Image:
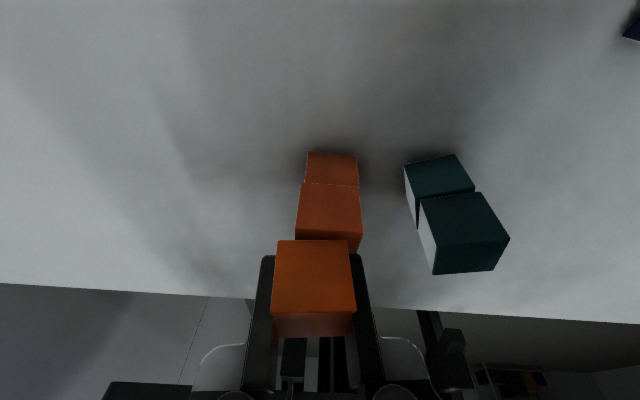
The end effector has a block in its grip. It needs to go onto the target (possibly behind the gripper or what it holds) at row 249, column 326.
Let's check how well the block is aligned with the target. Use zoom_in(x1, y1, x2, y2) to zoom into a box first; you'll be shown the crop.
zoom_in(230, 210, 390, 370)
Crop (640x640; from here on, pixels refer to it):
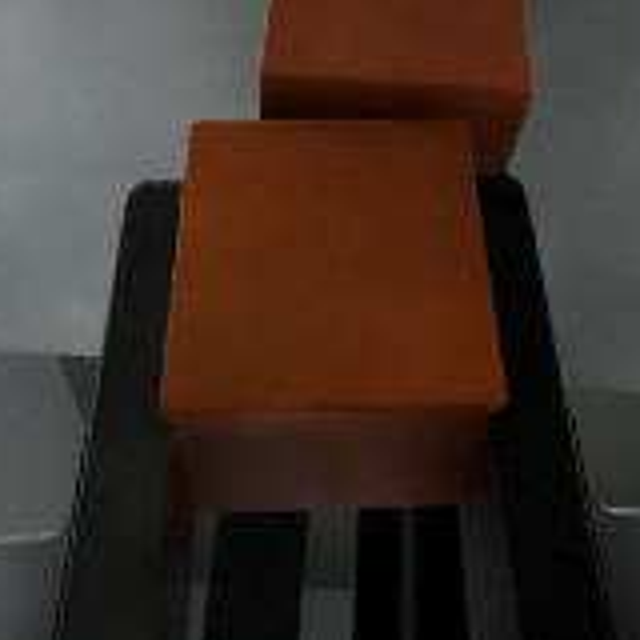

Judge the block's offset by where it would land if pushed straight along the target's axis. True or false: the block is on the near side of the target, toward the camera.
False

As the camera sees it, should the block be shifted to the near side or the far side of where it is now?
the near side

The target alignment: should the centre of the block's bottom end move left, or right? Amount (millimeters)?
6 mm right

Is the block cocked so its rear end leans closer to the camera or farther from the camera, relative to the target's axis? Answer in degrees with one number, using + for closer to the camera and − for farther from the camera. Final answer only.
2

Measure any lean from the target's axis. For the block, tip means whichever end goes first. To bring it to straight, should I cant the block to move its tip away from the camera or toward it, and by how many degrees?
Tip toward the camera, 2°

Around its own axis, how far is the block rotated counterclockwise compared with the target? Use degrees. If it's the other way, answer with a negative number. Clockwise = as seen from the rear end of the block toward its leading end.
0

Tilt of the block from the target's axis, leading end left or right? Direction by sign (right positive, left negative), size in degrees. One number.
-5

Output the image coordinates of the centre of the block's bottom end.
(325, 191)

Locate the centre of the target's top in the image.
(385, 157)

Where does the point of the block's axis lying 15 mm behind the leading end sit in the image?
(328, 337)

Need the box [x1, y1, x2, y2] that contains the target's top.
[256, 71, 538, 228]

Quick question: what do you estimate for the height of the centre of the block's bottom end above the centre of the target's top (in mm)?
3

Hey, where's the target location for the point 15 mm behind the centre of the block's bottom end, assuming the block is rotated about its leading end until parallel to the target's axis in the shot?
(314, 339)

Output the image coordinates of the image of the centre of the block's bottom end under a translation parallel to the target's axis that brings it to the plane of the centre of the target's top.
(326, 168)

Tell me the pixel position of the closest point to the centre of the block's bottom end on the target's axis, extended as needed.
(384, 180)
